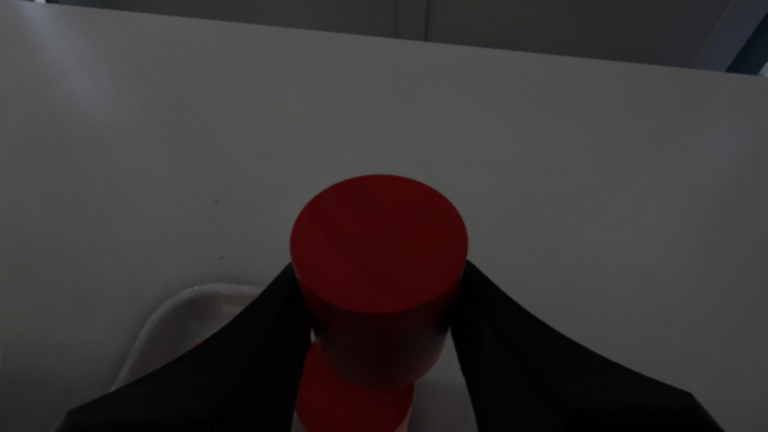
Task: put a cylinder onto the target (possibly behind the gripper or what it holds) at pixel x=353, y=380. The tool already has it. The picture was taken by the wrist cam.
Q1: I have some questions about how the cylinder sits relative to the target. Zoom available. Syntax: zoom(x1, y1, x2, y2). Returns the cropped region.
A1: zoom(210, 162, 480, 432)
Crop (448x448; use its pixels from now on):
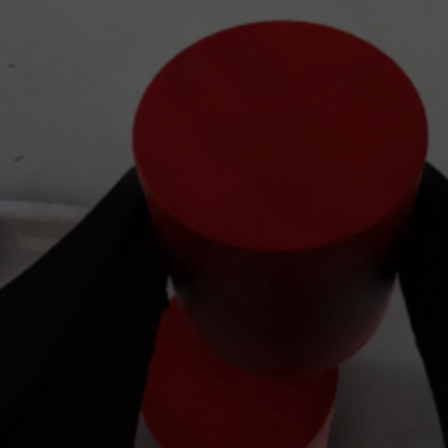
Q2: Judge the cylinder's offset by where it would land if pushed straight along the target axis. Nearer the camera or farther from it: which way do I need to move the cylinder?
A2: Nearer the camera.
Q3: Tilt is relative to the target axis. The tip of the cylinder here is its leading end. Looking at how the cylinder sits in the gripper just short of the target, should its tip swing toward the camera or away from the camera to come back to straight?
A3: Its tip should swing 2° away from the camera.
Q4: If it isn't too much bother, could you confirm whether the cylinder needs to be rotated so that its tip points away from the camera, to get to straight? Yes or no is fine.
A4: Yes
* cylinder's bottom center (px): [284, 267]
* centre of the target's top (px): [237, 362]
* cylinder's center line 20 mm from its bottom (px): [282, 217]
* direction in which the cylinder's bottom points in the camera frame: [0.01, 0.67, 0.74]
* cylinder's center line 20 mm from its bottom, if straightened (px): [283, 220]
